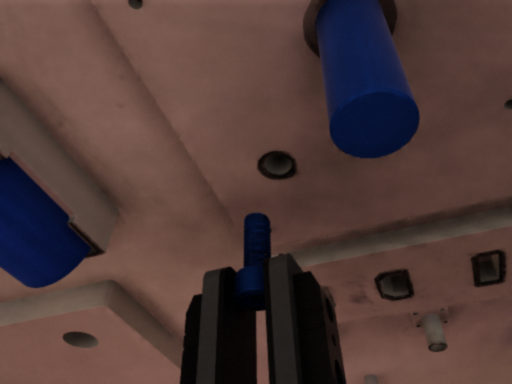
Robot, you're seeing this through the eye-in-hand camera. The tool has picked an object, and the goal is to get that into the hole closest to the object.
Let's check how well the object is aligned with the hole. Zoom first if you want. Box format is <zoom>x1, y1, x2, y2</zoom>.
<zoom>120, 100, 360, 340</zoom>
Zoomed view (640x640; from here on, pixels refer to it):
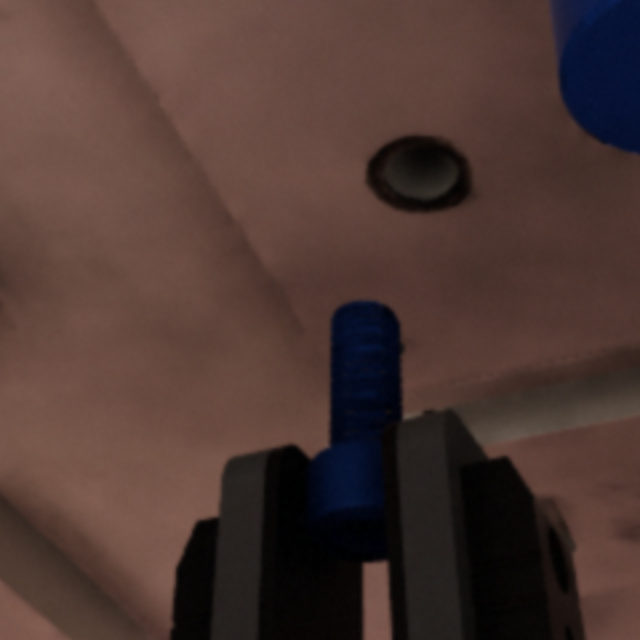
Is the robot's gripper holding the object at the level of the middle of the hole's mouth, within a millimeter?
No
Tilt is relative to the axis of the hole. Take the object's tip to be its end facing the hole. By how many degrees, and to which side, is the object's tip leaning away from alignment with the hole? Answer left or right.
2 degrees, left
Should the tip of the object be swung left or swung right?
It should be swung right.
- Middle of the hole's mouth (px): (421, 175)
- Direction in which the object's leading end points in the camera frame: [0.00, -0.75, 0.66]
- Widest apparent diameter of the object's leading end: 69 px
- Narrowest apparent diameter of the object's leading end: 42 px
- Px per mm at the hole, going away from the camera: 6.2
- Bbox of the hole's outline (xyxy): [384, 147, 457, 202]
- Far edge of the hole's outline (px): (420, 202)
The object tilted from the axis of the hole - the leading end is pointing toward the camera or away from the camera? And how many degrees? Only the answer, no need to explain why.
Toward, 3 degrees
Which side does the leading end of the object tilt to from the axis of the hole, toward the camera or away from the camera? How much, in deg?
Toward, 3 degrees
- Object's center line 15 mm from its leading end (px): (366, 429)
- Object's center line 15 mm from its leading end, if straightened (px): (361, 424)
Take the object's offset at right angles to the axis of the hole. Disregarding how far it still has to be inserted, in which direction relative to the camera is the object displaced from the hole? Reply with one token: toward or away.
away
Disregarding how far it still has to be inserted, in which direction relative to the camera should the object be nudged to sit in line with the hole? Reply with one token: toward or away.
toward
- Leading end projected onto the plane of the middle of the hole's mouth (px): (368, 246)
